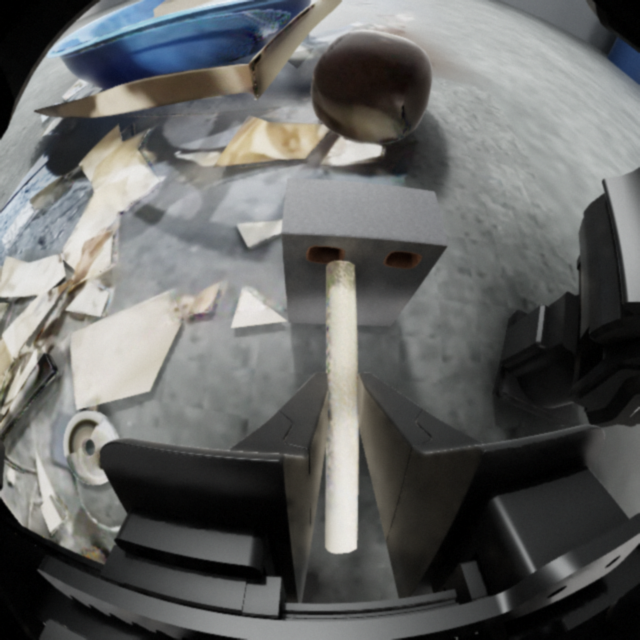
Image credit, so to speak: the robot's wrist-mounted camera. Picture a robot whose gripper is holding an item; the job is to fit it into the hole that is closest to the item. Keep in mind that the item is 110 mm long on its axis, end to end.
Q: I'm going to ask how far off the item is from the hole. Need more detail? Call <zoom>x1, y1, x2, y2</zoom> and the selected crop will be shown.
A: <zoom>260, 200, 420, 360</zoom>
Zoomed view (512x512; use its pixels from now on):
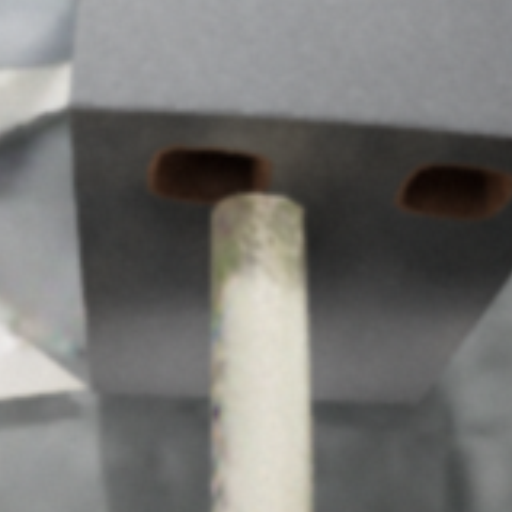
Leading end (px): [256, 206]
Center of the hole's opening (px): [209, 176]
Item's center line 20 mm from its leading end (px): [259, 358]
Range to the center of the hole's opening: 12.7 cm
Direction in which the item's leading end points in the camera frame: [0.00, -0.96, 0.28]
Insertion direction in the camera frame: [0.01, -0.93, 0.37]
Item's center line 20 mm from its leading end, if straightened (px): [258, 352]
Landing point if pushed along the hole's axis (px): [255, 184]
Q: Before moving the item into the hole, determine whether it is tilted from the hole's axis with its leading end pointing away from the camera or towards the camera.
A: Towards
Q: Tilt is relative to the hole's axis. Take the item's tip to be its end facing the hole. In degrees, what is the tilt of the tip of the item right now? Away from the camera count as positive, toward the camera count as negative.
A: -5.9°
